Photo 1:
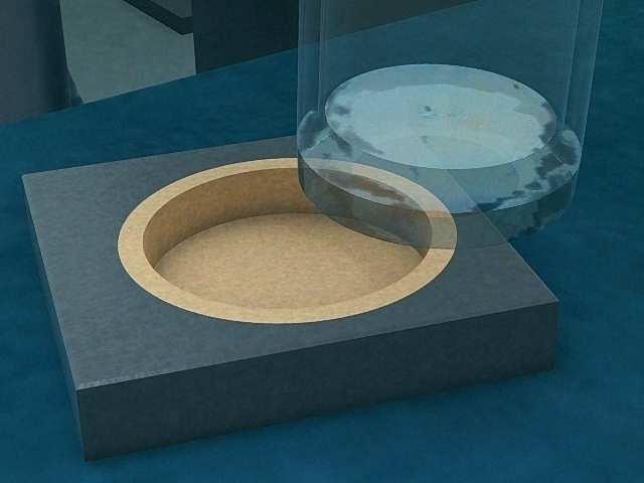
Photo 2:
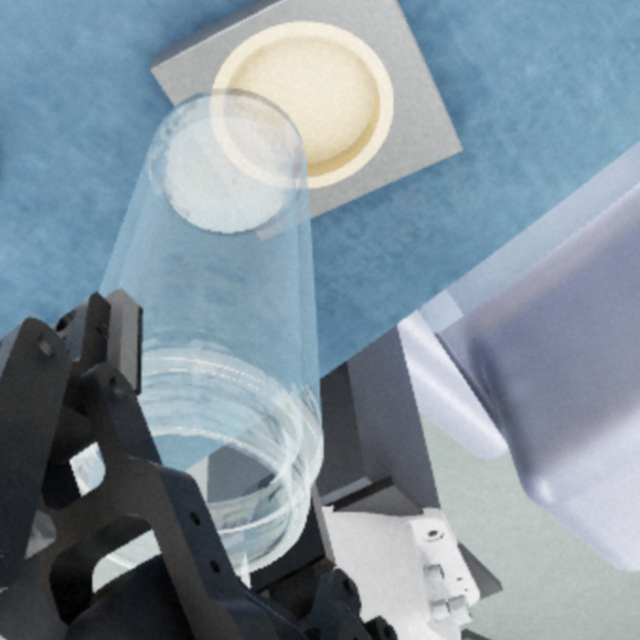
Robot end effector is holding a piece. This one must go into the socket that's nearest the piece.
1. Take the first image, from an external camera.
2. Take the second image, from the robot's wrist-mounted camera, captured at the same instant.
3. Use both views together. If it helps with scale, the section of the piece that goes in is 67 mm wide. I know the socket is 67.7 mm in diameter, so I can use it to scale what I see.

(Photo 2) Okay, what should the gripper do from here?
Swing the piece's tail end 3 degrees right and 2 degrees to the far side, pivoting on its leading end. Shift the piece 33.7 mm right and 17.3 mm to the near side. Then slide it straight in.
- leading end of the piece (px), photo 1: [435, 177]
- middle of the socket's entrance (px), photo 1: [287, 231]
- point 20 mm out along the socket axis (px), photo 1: [284, 155]
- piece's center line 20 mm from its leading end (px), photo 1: [441, 102]
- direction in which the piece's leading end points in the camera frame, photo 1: [-0.02, 0.85, 0.53]
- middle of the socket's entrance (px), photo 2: [302, 109]
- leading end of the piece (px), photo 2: [228, 158]
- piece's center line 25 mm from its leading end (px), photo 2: [224, 185]
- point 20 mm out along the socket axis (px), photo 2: [306, 129]
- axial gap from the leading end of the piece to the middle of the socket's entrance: 7.0 mm
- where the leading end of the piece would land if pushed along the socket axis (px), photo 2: [228, 151]
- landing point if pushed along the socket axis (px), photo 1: [434, 202]

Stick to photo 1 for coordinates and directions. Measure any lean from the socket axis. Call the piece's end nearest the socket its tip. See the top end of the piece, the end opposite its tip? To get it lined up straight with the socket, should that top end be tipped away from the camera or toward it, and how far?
Away from the camera, 3 degrees.

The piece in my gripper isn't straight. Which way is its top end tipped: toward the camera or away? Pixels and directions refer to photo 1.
Toward the camera.
